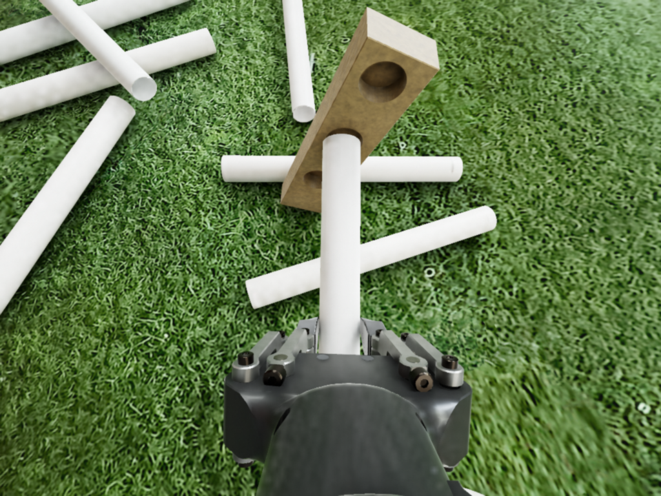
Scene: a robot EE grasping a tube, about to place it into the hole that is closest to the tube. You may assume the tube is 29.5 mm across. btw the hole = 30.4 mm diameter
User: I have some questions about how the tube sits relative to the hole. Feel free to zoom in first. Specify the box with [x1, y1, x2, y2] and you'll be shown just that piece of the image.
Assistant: [270, 80, 470, 280]
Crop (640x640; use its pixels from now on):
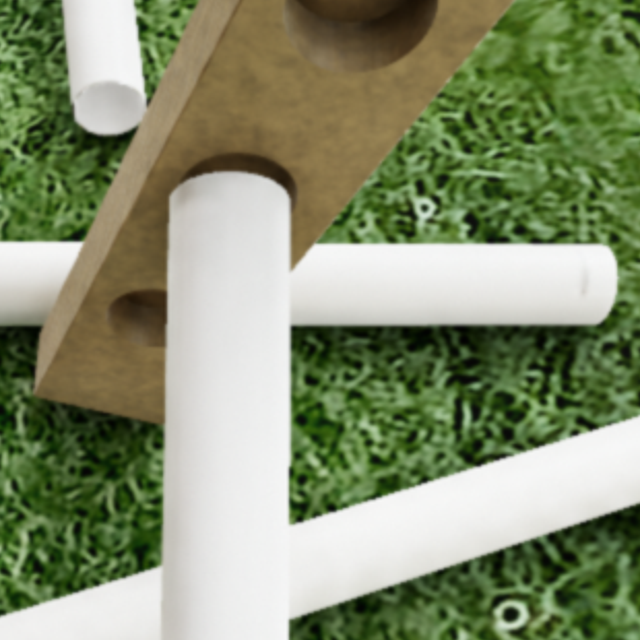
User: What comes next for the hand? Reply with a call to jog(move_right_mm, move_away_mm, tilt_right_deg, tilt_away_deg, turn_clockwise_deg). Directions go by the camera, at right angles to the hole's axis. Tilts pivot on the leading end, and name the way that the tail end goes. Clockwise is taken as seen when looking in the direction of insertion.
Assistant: jog(1.9, 3.4, -1, -14, 0)
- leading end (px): [229, 201]
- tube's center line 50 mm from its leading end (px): [227, 398]
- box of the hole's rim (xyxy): [176, 152, 298, 237]
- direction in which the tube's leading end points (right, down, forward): [0.02, -0.99, 0.14]
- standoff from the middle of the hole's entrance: 0.43 cm
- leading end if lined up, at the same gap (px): [236, 211]
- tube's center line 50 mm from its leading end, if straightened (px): [225, 377]
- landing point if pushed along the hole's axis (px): [229, 187]
